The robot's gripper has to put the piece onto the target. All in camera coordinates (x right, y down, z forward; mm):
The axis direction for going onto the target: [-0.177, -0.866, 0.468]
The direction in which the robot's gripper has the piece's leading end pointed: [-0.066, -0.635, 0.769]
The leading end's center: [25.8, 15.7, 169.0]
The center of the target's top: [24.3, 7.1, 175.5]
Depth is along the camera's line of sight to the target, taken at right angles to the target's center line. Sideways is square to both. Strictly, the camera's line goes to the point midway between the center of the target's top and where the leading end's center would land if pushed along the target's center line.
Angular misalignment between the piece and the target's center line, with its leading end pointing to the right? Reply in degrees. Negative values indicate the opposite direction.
0.5
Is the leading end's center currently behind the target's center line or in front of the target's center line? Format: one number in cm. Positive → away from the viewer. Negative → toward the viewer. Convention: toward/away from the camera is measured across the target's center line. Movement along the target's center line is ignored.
-0.17
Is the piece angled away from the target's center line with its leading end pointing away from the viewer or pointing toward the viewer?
Away
